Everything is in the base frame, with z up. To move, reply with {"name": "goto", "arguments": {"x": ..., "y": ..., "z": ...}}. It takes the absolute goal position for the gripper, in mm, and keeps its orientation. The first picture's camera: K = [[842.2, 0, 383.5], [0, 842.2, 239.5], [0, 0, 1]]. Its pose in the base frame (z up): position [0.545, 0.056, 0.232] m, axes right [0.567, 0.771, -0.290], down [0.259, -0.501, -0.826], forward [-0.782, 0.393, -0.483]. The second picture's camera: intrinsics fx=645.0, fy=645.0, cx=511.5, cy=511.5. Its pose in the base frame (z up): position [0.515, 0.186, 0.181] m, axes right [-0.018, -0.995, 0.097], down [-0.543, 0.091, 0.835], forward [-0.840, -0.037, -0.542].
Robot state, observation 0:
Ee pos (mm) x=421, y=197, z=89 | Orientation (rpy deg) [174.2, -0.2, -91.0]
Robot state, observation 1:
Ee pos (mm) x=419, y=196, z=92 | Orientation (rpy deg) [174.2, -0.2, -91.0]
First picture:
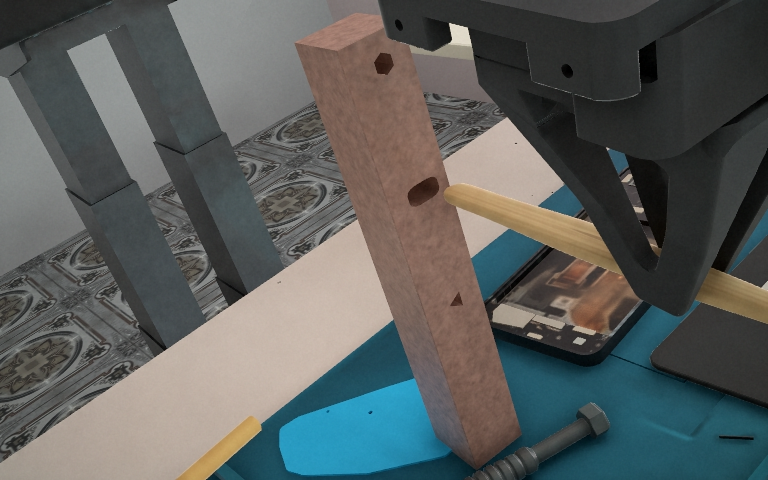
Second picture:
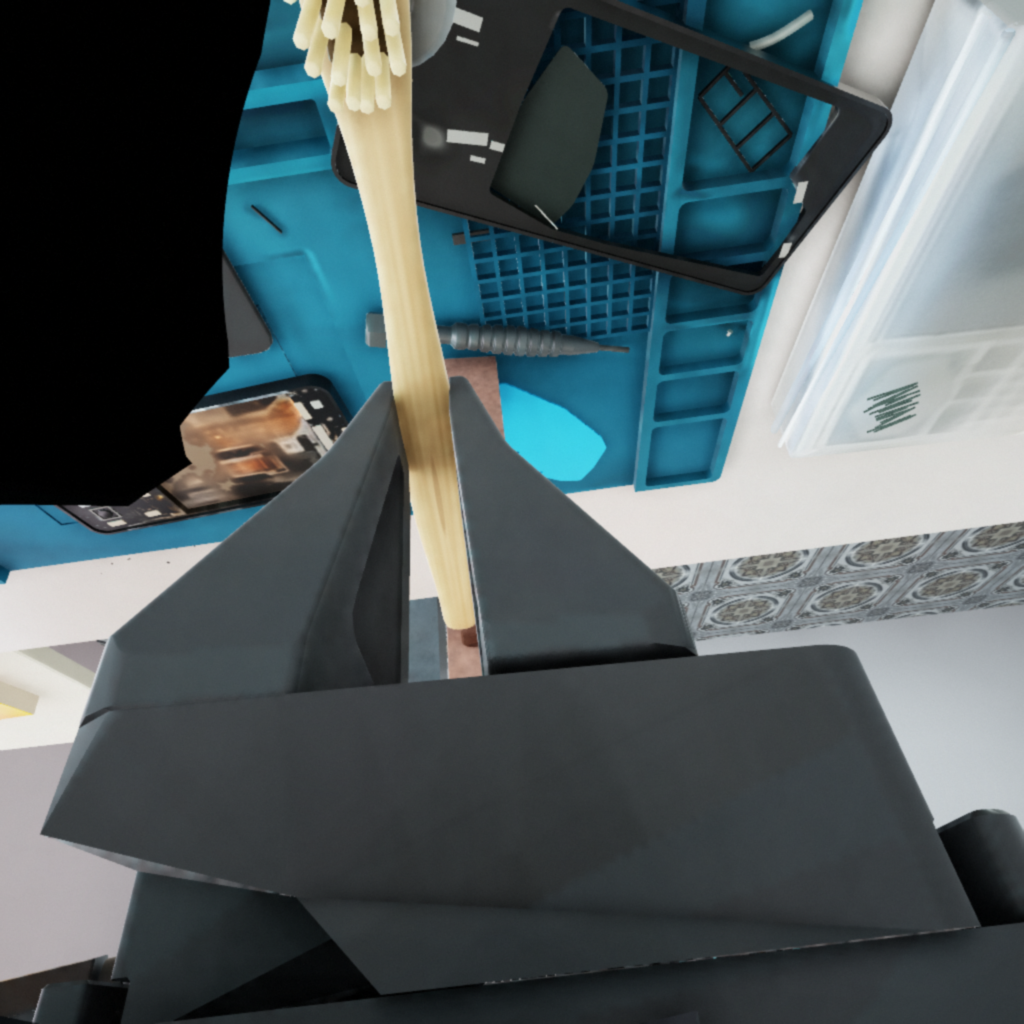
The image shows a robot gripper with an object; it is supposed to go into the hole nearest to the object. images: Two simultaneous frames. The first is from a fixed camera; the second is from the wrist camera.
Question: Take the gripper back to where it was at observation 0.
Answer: {"name": "goto", "arguments": {"x": 421, "y": 197, "z": 89}}

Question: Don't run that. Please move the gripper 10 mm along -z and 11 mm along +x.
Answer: {"name": "goto", "arguments": {"x": 430, "y": 196, "z": 82}}

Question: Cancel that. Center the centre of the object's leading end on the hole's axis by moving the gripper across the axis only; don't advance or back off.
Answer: {"name": "goto", "arguments": {"x": 419, "y": 190, "z": 93}}

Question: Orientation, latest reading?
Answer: [174.2, -0.2, -91.0]
